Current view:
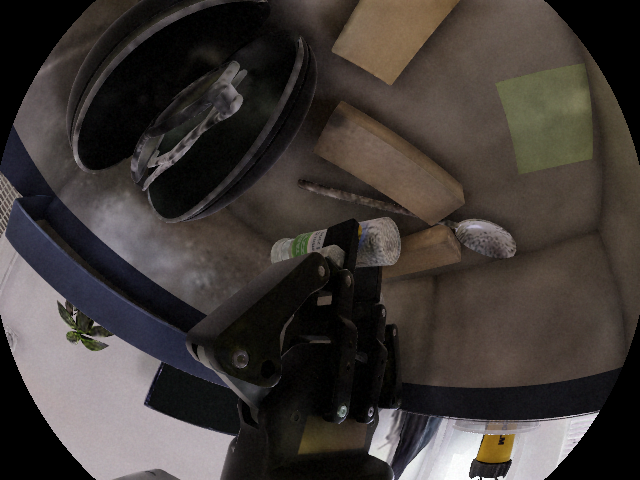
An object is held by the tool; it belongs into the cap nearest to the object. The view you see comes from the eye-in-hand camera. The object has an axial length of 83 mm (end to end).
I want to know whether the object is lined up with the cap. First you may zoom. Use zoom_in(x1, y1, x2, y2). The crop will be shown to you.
zoom_in(270, 180, 390, 300)
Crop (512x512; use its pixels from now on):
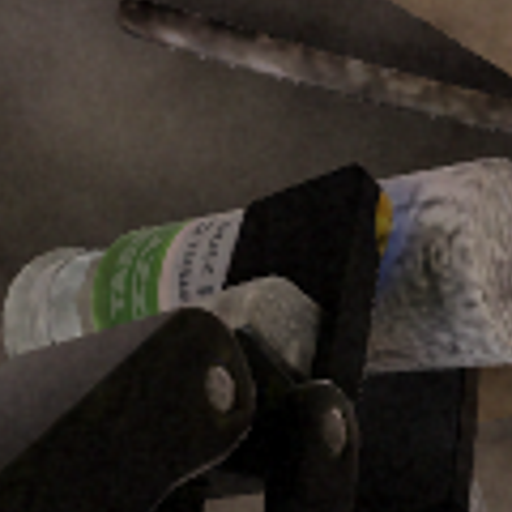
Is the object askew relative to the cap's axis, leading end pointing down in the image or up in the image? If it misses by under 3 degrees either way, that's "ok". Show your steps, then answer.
Leading end at (123, 309)
50 mm back along its center line: (331, 283)
If it were straight, that would be at (307, 232)
The difference has a component of 56.7 px down in the image
At about 6.43 px/mm, that's 56.7 / 6.43 = 8.8 mm
Its back end leans asin(8.8 / 50) = 10° that way, so its leading end points up in the image
=> up
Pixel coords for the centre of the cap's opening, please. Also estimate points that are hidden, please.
(106, 319)
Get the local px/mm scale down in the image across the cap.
5.1
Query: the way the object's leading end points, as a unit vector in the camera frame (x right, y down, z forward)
[-0.71, 0.12, 0.69]
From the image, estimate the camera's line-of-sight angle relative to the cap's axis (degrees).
37 degrees
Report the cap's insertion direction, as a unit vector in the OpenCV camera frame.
[-0.63, 0.28, 0.72]
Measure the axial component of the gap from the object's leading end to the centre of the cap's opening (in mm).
6.2 mm
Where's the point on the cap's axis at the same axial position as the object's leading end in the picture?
(124, 311)
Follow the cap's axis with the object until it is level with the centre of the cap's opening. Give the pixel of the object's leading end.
(105, 317)
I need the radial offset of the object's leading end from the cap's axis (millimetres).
0.5 mm
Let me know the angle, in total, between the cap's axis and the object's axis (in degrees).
10 degrees
